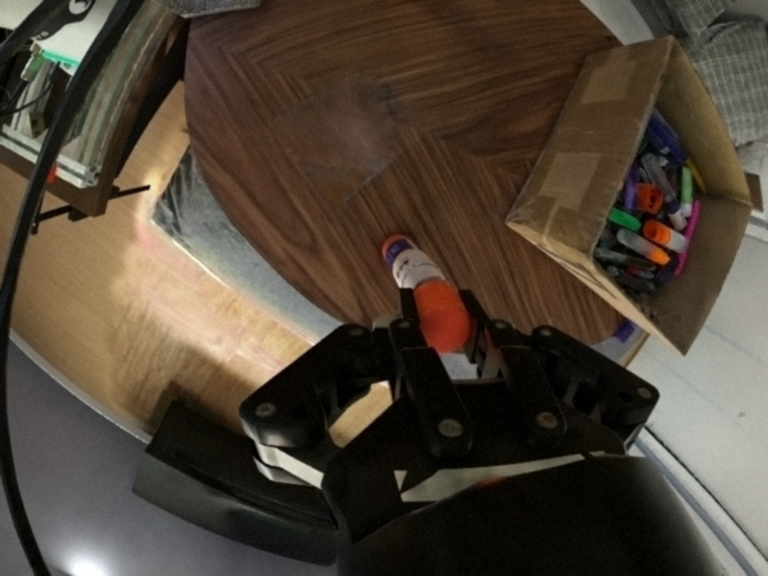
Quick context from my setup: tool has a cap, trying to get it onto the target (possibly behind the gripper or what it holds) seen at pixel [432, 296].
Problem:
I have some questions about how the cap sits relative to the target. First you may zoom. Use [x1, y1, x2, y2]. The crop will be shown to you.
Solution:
[380, 250, 480, 350]
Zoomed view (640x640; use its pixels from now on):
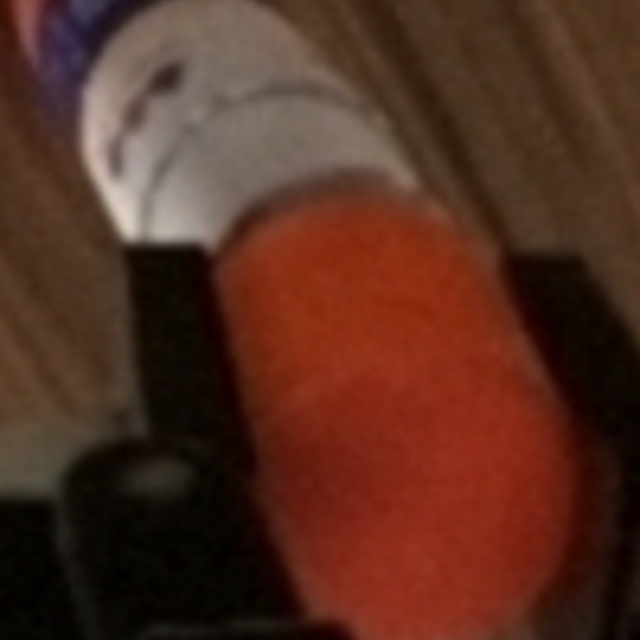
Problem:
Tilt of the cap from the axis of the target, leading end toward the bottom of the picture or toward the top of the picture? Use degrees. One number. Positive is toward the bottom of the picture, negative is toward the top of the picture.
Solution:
-3
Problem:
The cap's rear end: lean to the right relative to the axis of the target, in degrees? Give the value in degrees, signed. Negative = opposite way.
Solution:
-6
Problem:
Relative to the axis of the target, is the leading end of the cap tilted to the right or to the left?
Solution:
right
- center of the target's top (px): [335, 299]
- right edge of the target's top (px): [468, 291]
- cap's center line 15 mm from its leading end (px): [380, 444]
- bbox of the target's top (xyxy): [198, 166, 467, 426]
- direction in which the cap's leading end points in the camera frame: [-0.04, -0.42, 0.91]
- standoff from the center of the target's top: 8.9 mm
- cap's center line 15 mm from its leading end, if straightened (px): [402, 432]
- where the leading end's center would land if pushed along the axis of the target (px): [316, 306]
